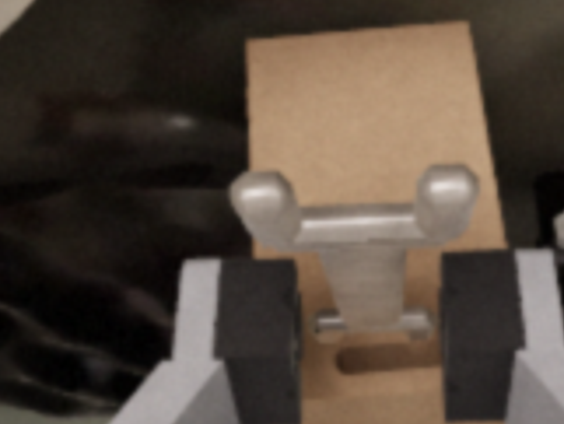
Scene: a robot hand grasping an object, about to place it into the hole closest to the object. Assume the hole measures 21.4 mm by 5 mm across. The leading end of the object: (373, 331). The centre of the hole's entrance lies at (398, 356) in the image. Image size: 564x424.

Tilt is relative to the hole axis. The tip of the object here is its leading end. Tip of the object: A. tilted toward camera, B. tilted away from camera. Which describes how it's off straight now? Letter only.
B

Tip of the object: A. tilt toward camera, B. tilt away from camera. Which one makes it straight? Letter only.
A

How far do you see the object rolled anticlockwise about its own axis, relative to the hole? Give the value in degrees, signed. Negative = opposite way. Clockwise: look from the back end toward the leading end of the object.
-4

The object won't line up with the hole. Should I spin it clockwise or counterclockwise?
Spin it 4° counterclockwise.

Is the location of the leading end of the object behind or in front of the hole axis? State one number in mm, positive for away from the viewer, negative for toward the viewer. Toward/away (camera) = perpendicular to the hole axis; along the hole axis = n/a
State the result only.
4

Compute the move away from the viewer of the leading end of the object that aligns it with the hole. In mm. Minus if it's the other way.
-4

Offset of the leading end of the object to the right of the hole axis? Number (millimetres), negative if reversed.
-4
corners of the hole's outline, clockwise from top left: (333, 348), (460, 336), (463, 364), (335, 376)
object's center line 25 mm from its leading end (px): (371, 312)
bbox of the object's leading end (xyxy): [314, 319, 433, 344]
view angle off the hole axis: 21°
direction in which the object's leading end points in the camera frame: [0.03, 0.21, 0.98]
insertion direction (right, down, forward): [0.04, 0.46, 0.89]
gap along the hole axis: 1 mm
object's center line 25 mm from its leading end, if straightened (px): (370, 268)
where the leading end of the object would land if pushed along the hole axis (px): (374, 334)
